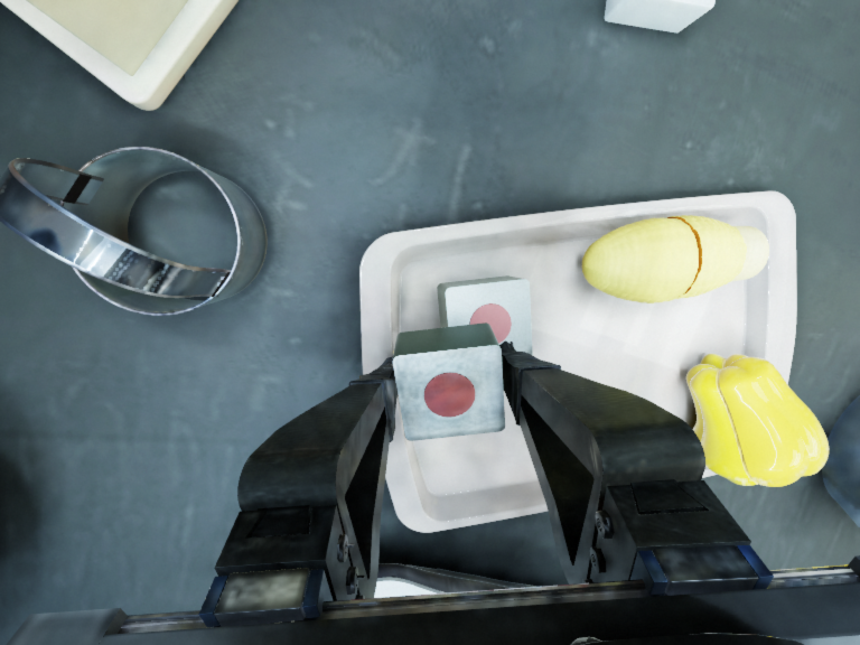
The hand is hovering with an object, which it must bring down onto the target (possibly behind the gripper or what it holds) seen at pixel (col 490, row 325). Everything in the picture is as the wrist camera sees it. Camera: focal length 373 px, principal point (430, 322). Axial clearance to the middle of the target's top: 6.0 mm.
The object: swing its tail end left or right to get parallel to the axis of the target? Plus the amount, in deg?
7 degrees right
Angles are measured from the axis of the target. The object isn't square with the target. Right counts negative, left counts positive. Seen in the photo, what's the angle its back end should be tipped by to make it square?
-7°
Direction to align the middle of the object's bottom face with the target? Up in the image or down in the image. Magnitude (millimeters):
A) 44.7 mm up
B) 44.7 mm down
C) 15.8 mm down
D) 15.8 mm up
D
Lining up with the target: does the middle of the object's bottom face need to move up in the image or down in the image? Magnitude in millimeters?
15.8 mm up
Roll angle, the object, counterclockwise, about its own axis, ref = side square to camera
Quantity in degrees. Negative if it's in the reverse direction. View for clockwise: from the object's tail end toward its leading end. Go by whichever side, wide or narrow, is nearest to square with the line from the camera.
-1
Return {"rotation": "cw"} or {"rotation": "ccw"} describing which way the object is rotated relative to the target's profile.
{"rotation": "ccw"}
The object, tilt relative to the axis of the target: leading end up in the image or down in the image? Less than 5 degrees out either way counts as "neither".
Up
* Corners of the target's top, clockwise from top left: (444, 287), (530, 278), (533, 359), (451, 371)
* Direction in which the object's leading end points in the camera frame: [-0.02, -0.36, 0.93]
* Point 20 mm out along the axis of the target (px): (506, 335)
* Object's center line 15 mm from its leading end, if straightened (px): (454, 379)
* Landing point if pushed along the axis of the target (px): (444, 362)
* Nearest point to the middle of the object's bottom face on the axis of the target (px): (495, 327)
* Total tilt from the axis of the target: 12 degrees
